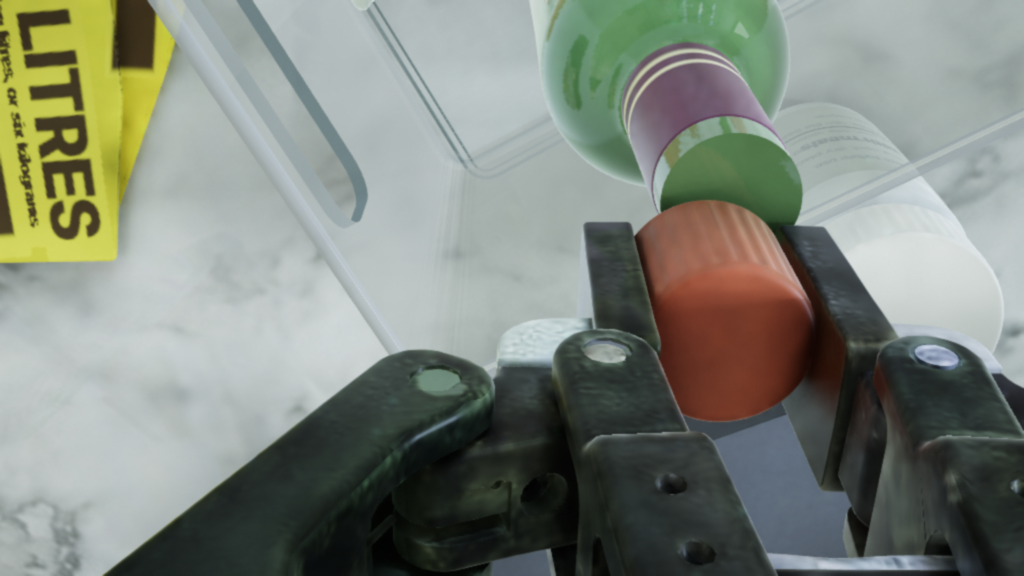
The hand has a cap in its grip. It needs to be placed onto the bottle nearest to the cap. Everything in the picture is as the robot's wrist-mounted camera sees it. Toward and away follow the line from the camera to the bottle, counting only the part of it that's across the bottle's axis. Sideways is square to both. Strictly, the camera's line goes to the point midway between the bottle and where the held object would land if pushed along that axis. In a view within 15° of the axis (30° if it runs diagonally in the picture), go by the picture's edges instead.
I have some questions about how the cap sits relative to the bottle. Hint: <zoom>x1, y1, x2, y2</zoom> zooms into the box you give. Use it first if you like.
<zoom>500, 50, 990, 540</zoom>
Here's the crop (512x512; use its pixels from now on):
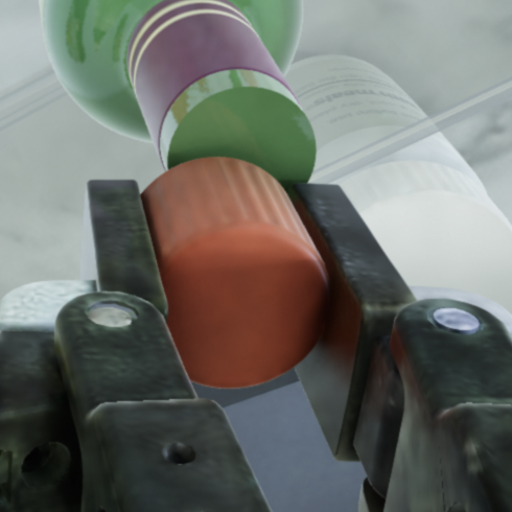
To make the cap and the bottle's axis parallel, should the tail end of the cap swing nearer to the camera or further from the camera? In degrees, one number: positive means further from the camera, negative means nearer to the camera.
-0.4
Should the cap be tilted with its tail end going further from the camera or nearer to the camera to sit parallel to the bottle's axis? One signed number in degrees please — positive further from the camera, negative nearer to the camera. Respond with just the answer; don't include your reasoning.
-0.4
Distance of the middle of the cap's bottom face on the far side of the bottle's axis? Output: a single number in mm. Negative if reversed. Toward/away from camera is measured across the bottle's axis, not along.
+7.8
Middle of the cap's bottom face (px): [209, 235]
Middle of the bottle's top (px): [241, 158]
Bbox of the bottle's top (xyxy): [167, 86, 316, 226]
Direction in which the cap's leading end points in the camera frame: [-0.01, -0.44, 0.90]
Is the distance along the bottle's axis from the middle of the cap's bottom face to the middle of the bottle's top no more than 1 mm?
No
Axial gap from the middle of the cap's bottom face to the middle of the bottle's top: 2.8 mm
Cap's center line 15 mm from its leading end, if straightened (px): [228, 285]
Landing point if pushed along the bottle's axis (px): [206, 227]
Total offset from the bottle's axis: 11.2 mm
